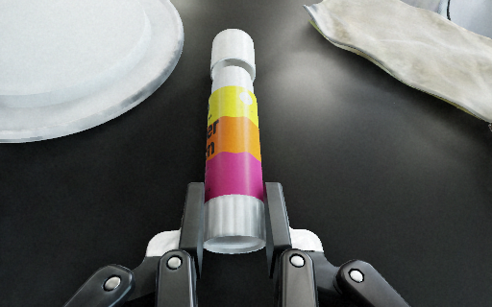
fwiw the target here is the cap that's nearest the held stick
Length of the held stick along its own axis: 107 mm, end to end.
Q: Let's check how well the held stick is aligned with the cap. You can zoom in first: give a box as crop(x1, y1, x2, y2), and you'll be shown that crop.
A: crop(120, 20, 310, 210)
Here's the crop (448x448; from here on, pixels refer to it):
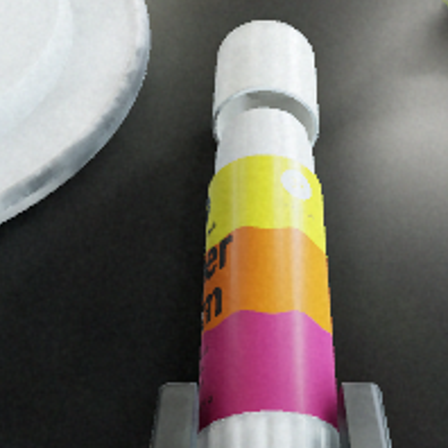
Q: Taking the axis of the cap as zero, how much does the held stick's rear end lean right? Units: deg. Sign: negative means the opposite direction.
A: +1
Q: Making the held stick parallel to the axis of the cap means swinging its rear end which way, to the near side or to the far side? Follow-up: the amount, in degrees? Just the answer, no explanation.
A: Far side, 1°
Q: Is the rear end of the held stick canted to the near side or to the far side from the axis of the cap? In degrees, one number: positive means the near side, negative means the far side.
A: +1
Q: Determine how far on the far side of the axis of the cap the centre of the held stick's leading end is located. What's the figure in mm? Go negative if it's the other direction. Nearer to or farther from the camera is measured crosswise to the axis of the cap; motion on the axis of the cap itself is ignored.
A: -2.4
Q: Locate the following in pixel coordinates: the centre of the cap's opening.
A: [265, 129]
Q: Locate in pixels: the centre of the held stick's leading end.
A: [264, 141]
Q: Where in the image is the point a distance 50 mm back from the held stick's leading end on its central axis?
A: [266, 288]
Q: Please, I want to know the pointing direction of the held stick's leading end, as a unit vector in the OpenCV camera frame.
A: [-0.03, -0.84, 0.55]
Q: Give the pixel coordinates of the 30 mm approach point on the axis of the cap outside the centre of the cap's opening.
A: [264, 210]
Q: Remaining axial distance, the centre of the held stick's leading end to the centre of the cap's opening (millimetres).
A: 7.1 mm
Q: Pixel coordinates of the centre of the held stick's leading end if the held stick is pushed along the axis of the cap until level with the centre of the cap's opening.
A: [264, 123]
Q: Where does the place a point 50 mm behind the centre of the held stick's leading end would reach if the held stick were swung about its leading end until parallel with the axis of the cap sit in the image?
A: [262, 290]
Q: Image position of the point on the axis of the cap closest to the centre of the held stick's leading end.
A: [265, 147]
